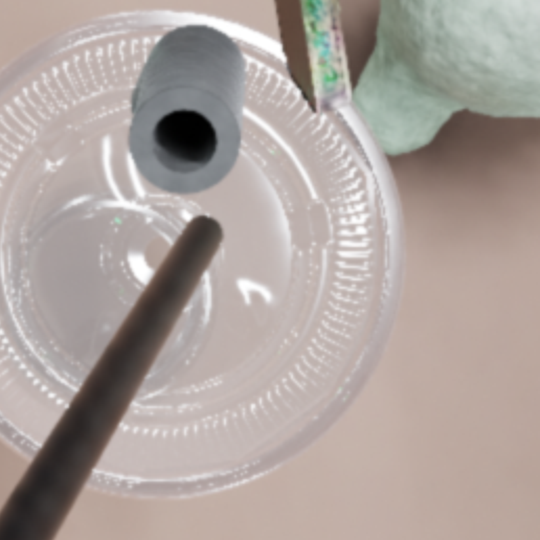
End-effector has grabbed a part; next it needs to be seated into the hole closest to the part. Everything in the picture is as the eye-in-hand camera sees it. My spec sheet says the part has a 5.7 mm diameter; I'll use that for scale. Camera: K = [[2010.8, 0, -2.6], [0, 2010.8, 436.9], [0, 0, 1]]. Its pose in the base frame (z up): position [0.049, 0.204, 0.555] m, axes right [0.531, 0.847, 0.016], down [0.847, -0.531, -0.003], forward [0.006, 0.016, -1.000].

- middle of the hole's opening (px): (184, 141)
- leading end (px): (203, 234)
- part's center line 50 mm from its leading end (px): (142, 335)
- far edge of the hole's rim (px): (179, 172)
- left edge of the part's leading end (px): (183, 231)
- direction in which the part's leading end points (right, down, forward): [0.24, -0.34, 0.91]
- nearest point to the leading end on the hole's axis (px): (166, 243)
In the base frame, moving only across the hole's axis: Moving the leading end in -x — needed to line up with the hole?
yes
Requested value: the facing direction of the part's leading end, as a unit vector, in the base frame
[-0.15, 0.40, -0.91]
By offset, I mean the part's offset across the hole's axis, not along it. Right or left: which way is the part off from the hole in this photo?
It's off to the right.
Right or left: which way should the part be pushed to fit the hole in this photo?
It should be pushed to the left.
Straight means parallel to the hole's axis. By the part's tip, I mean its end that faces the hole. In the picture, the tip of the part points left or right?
right
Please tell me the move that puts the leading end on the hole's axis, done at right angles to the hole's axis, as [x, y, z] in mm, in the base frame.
[-1.8, -5.0, -1.4]
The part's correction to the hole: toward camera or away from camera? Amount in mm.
Away from camera, 2 mm.
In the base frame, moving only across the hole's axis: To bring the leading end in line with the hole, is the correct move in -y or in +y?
-y
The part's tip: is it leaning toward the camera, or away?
away
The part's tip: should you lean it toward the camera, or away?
toward
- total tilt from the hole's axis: 8°
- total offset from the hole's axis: 5 mm
